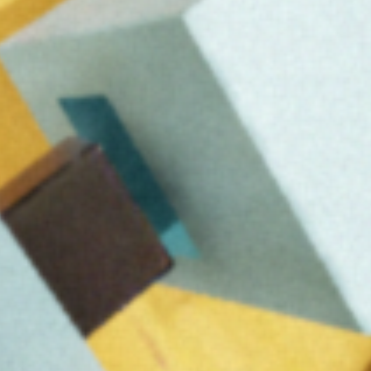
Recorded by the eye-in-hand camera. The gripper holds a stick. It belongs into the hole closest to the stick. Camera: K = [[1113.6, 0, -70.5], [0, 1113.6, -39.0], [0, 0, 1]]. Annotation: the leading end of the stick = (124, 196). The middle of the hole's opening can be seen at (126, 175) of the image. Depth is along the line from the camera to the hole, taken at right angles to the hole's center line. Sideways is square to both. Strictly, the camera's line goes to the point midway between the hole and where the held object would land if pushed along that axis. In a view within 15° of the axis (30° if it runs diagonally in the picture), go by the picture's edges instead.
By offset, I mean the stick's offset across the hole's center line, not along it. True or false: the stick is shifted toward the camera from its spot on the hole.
True
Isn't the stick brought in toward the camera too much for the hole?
Yes
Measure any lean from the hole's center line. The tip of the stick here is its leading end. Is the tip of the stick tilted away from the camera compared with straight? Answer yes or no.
no
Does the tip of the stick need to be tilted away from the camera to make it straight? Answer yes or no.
yes
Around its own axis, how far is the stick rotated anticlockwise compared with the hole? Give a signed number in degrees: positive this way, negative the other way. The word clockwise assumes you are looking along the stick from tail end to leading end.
-1
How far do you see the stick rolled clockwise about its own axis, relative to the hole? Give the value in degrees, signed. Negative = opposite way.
+1
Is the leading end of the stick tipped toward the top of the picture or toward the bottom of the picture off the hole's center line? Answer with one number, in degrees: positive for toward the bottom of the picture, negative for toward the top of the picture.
0
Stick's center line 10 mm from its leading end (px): (60, 246)
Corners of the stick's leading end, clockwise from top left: (72, 132), (97, 140), (180, 265), (150, 249)
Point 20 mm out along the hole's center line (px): (4, 267)
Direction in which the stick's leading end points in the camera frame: [0.81, -0.56, 0.18]
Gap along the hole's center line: 3.8 mm
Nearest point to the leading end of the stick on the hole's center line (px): (104, 192)
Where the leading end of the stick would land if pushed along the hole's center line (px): (147, 179)
